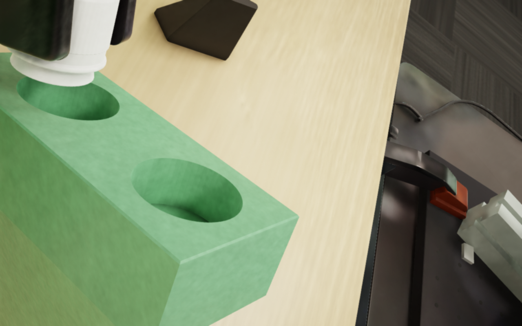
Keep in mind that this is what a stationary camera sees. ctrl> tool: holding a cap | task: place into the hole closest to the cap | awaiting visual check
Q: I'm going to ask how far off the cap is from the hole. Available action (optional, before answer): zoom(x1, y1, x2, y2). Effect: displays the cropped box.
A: zoom(0, 10, 210, 220)
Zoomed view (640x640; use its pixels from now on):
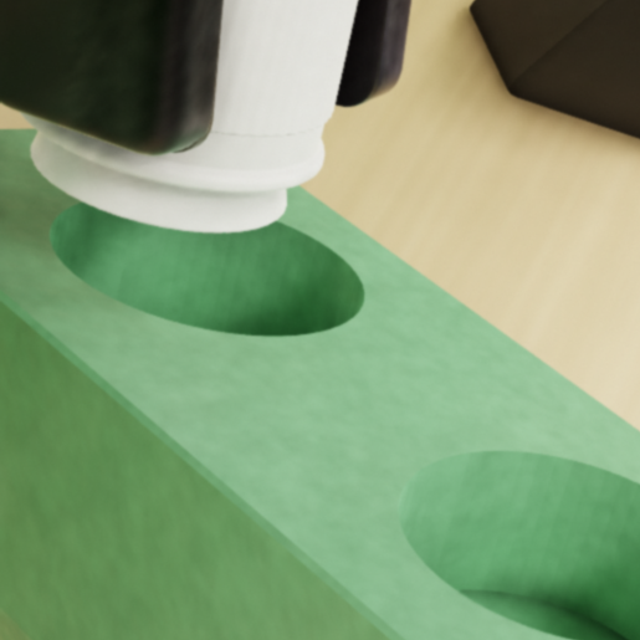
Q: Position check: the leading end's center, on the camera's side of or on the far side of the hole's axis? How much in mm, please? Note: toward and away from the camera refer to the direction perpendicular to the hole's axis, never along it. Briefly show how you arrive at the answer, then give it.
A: Leading end at (161, 177), hole at (211, 261)
Gap along the axis ≈ 11.3 mm
Pushed straight in, it lands at (141, 274)
Its miss has a component of 27.6 px towards the camera
Scale that way ≈ 3.84 px/mm
Offset = 27.6 / 3.84 = 7.2 mm
=> camera's side, 7.2 mm
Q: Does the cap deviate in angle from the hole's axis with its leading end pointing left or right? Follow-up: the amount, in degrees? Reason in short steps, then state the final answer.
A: Leading end at (161, 177)
10 mm back along its center line: (179, 87)
If it were straight, that would be at (179, 87)
The difference has a component of 0.3 px right
At about 10.47 px/mm, that's 0.3 / 10.47 = 0.0 mm
Its rear end leans asin(0.0 / 10) = 0° that way
=> 0 degrees
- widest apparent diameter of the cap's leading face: 262 px
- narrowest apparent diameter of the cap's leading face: 94 px
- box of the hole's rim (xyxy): [49, 194, 363, 336]
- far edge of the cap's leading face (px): (172, 134)
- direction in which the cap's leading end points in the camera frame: [-0.32, 0.85, 0.42]
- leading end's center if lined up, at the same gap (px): (232, 167)
